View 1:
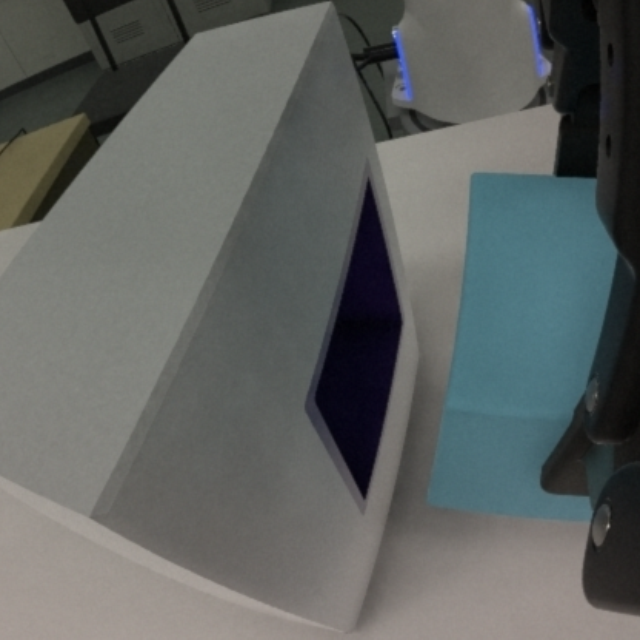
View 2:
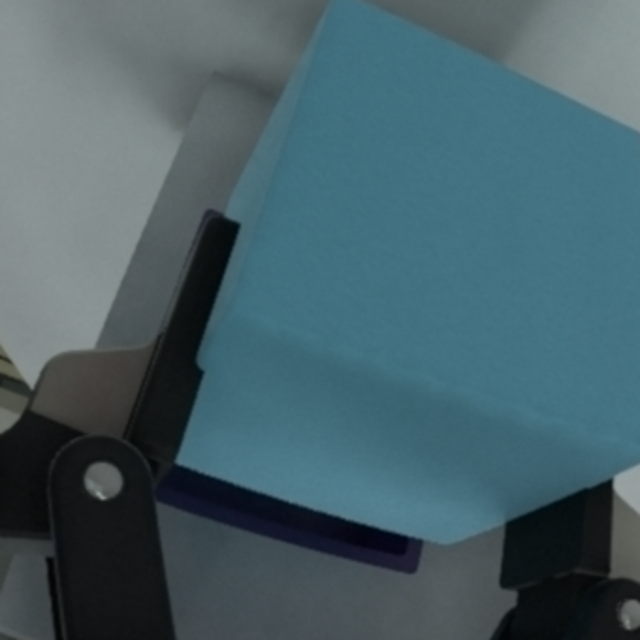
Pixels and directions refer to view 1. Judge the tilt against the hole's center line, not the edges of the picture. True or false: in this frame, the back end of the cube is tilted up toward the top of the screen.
False
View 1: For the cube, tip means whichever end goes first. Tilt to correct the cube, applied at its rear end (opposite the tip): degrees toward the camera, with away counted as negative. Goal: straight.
3°
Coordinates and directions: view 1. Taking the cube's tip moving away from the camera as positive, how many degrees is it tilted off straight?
-3°
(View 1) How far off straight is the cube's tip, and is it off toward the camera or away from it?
3°, toward the camera
